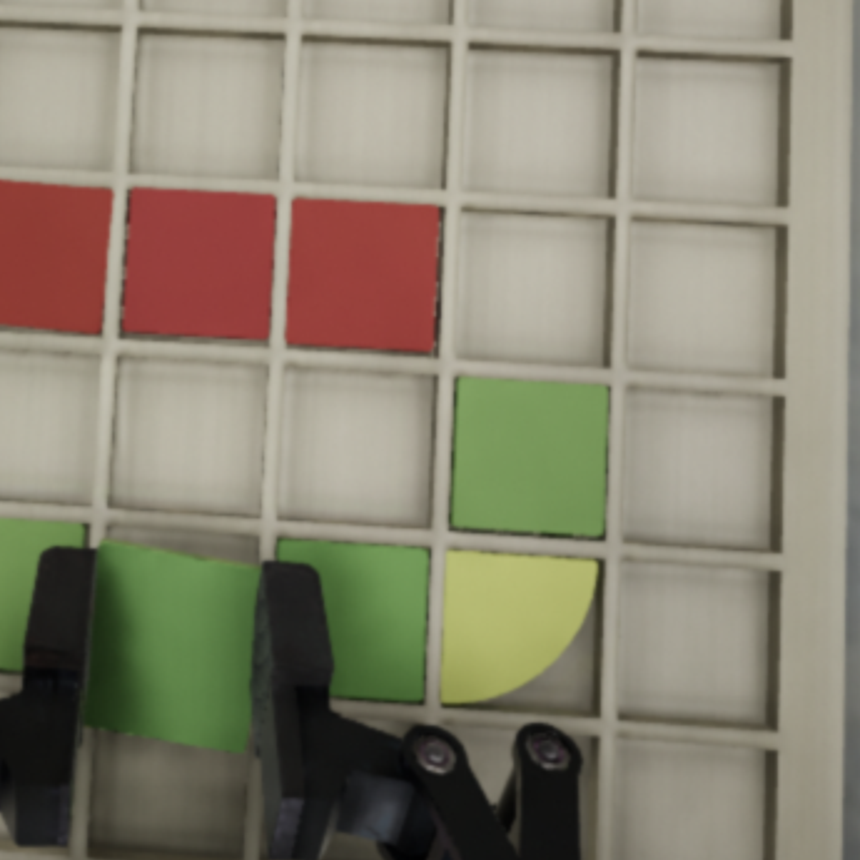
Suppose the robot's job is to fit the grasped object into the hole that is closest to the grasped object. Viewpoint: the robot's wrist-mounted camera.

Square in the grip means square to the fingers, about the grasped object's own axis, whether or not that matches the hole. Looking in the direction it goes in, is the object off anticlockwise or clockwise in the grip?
clockwise
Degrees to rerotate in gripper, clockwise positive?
-6°
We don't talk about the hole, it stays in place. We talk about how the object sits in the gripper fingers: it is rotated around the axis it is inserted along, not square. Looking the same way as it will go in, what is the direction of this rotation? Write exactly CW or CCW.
CW
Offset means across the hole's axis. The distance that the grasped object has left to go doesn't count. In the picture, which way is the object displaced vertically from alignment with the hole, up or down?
Up
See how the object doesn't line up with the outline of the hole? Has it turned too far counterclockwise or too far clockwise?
clockwise
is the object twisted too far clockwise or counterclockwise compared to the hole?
clockwise
